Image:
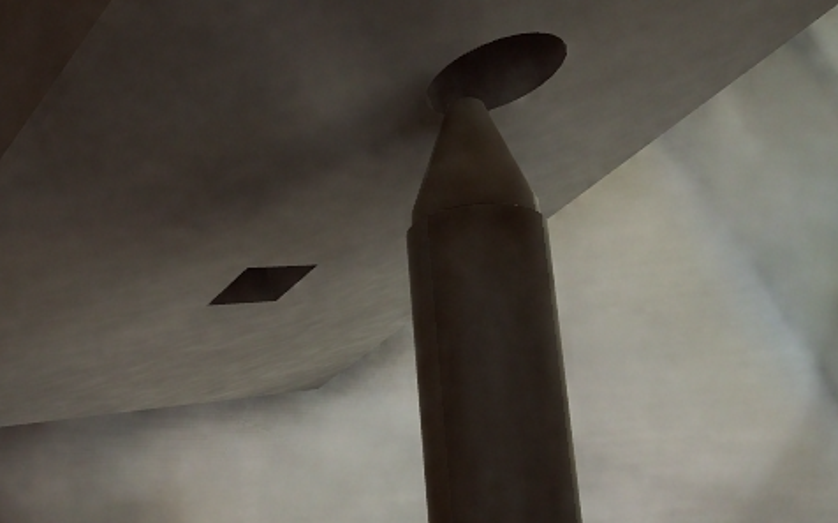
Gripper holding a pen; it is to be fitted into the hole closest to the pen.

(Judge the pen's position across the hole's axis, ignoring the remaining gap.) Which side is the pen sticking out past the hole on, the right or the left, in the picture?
left
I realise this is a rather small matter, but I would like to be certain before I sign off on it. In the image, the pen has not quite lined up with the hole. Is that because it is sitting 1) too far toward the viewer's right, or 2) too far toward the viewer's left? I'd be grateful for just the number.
2
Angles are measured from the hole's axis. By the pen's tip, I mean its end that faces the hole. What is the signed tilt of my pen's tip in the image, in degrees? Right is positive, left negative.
14°
